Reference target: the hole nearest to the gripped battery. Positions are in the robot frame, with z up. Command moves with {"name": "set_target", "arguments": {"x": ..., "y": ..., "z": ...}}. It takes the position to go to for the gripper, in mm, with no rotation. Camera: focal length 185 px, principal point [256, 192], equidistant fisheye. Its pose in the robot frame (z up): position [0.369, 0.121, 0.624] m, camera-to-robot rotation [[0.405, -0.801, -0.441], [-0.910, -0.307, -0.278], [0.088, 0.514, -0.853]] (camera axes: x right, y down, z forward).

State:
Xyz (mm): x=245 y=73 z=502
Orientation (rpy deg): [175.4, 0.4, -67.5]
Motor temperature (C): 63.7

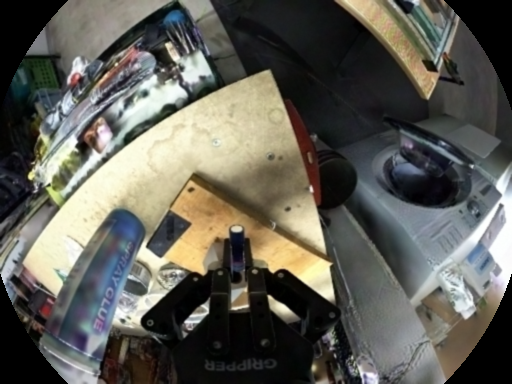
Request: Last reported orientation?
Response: [175.4, 0.4, -67.5]
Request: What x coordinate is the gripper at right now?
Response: 245 mm
